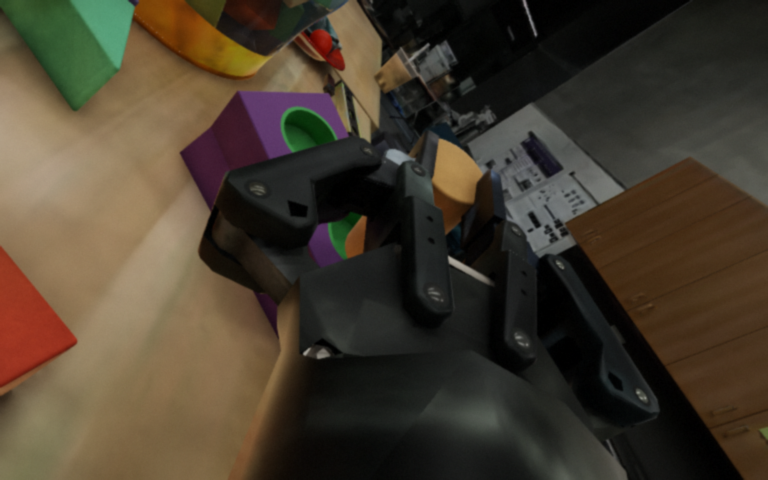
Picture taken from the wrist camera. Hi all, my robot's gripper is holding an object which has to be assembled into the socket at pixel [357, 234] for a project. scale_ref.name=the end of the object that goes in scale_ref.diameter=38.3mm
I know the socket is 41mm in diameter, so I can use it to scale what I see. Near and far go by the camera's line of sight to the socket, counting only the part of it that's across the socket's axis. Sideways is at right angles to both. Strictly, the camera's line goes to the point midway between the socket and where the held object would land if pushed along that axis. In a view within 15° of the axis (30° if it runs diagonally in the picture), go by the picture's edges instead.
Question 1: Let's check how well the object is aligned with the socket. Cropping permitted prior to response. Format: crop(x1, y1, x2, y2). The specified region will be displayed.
crop(290, 140, 570, 420)
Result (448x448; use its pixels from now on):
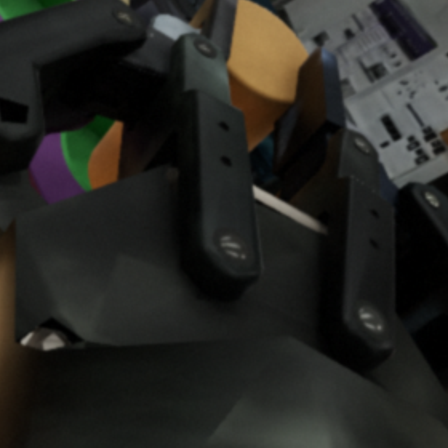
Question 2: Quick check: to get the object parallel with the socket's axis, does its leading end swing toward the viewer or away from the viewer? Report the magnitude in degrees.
toward, 5°
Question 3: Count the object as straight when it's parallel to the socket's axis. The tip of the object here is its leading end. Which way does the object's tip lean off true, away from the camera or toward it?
Away
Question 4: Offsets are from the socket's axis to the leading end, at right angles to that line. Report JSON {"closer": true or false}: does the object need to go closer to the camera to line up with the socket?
{"closer": false}
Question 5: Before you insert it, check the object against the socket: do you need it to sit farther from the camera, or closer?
Farther
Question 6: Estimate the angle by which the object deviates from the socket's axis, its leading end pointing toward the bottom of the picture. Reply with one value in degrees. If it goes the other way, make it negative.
14
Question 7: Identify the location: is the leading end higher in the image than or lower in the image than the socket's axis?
lower
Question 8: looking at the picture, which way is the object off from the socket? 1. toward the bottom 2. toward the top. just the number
1
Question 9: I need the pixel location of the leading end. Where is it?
x=135, y=183
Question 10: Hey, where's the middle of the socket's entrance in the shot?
x=107, y=151
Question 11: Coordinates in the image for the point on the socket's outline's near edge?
x=74, y=168
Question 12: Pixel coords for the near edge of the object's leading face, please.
x=99, y=205
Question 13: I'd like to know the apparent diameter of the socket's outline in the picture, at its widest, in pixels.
102 px
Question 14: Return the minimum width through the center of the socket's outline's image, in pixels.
70 px
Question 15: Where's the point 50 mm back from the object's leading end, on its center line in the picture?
x=211, y=100
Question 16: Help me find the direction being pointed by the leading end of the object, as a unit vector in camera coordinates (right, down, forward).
[-0.48, 0.53, 0.70]
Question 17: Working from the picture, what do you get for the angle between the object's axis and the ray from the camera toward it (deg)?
43°
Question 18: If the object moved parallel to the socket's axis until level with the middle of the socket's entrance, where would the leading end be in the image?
x=93, y=205
